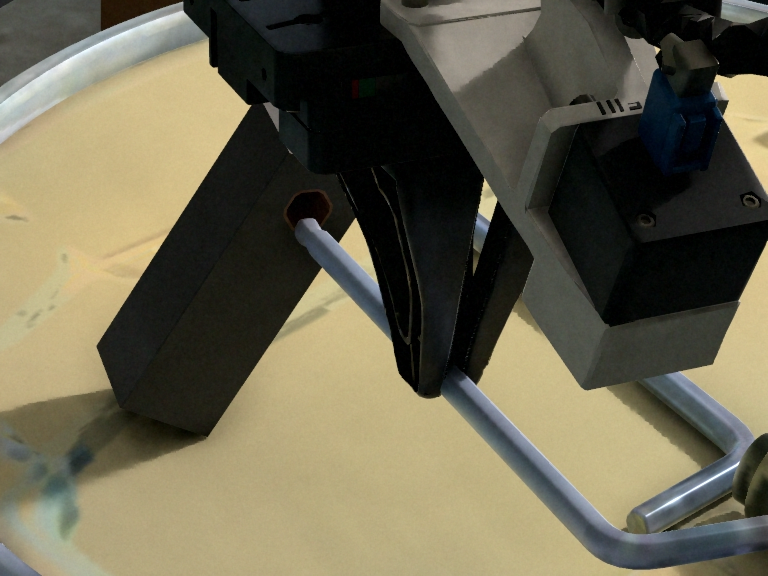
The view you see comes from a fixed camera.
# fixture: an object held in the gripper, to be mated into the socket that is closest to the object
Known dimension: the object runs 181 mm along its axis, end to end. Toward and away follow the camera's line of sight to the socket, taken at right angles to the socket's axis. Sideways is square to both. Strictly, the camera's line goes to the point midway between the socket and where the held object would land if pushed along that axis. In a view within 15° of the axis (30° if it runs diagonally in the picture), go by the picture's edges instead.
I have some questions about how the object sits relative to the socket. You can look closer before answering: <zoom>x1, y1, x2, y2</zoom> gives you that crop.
<zoom>250, 190, 390, 330</zoom>
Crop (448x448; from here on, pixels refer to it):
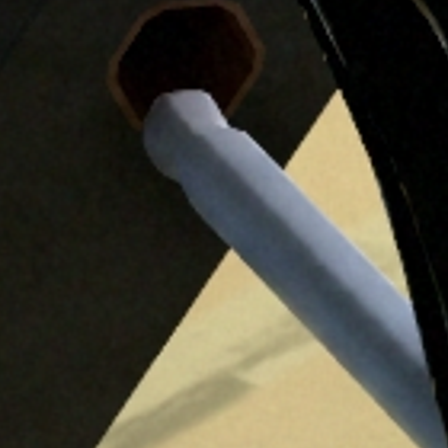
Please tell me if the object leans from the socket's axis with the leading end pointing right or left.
Left
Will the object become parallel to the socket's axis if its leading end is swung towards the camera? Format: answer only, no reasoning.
Yes
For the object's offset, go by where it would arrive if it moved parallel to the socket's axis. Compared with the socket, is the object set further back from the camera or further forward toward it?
Further back
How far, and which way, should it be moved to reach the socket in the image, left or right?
3.0 mm right
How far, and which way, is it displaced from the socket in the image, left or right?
3.0 mm left
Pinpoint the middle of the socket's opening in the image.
[185, 66]
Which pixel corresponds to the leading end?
[171, 119]
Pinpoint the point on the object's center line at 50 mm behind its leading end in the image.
[414, 370]
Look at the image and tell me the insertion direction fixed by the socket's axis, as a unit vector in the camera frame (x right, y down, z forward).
[-0.30, -0.55, 0.77]
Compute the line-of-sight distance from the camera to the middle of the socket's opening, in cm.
66.7 cm
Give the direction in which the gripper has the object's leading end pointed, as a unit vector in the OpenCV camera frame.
[-0.39, -0.40, 0.83]
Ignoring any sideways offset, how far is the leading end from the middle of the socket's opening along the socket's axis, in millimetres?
2.5 mm
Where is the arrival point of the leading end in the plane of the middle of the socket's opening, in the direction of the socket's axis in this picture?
[162, 103]
